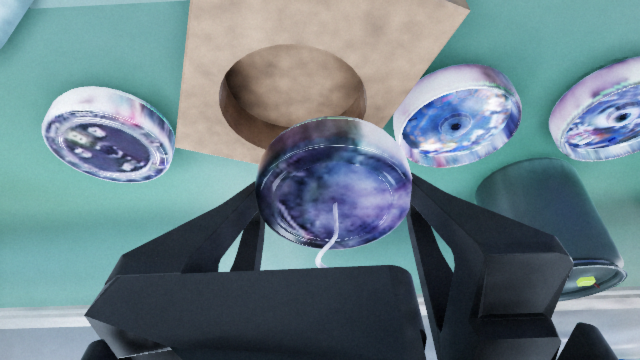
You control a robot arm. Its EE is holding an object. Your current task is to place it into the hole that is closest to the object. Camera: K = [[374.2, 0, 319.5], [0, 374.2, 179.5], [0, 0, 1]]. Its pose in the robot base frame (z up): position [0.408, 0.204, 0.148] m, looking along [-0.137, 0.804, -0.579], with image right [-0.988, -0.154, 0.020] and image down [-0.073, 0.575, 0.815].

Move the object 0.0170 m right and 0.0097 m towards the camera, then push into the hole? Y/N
No. That move goes the wrong way. Swing the object's rear end 11 degrees away from the camera, pivoting on its leading end. Move the object 0.0170 m left and 0.0097 m towards the camera. Then guide it straight in.
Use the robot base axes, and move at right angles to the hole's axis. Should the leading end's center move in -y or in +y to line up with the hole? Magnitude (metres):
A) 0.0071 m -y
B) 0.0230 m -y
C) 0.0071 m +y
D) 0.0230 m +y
A
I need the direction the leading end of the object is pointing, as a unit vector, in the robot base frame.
[-0.05, 0.19, -0.98]
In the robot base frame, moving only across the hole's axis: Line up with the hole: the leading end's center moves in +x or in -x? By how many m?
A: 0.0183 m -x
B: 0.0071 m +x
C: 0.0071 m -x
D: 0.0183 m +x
D
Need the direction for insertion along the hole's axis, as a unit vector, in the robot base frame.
[0.00, 0.00, -1.00]
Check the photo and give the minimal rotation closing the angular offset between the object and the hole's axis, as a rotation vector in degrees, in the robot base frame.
[-11, -3, 0]
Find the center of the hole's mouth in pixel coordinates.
(293, 108)
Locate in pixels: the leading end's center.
(332, 175)
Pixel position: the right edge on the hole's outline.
(366, 107)
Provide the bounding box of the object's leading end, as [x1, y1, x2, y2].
[260, 115, 404, 222]
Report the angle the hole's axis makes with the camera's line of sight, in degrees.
44 degrees
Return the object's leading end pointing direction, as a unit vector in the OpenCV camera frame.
[0.00, -0.69, 0.73]
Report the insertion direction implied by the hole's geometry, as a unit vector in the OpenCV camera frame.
[-0.02, -0.82, 0.58]
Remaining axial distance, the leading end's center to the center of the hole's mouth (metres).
0.0317 m
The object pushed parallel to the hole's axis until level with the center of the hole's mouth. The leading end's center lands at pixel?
(330, 122)
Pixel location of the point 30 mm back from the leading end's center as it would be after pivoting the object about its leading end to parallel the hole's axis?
(335, 238)
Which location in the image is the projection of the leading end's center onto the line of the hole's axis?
(292, 162)
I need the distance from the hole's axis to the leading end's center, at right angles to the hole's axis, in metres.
0.0196 m
